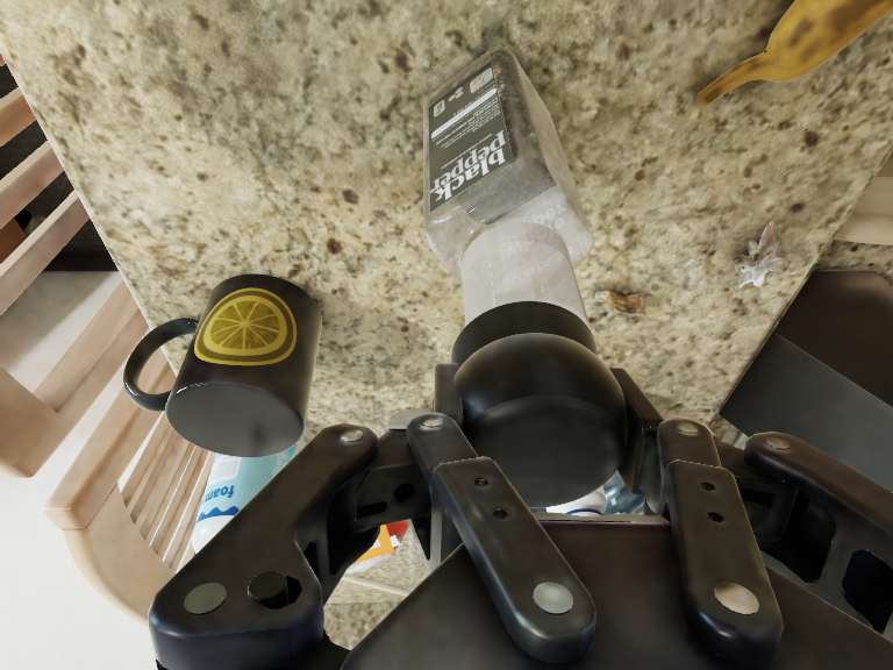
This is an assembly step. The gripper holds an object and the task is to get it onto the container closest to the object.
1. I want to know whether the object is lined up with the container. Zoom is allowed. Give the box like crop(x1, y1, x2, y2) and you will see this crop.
crop(360, 240, 680, 560)
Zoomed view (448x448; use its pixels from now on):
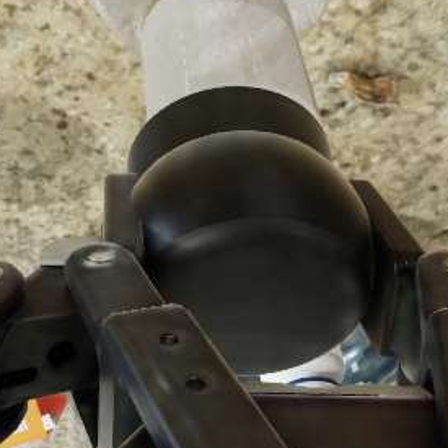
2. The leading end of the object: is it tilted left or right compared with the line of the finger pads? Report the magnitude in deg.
0 deg
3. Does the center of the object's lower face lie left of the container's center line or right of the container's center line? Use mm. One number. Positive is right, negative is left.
-3
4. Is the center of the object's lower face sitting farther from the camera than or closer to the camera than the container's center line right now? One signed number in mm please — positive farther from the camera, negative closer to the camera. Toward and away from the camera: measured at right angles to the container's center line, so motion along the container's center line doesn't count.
0
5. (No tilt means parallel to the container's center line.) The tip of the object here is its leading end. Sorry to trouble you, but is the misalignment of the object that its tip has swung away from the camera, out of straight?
Yes
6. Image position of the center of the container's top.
(235, 146)
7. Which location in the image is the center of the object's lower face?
(227, 167)
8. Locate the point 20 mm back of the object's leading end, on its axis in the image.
(237, 228)
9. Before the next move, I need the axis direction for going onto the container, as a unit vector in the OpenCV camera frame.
[-0.03, -0.73, 0.68]
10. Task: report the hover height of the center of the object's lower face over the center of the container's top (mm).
6
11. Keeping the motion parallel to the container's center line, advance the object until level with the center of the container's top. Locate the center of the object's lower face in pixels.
(224, 148)
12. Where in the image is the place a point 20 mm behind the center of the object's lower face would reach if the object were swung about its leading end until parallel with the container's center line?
(238, 237)
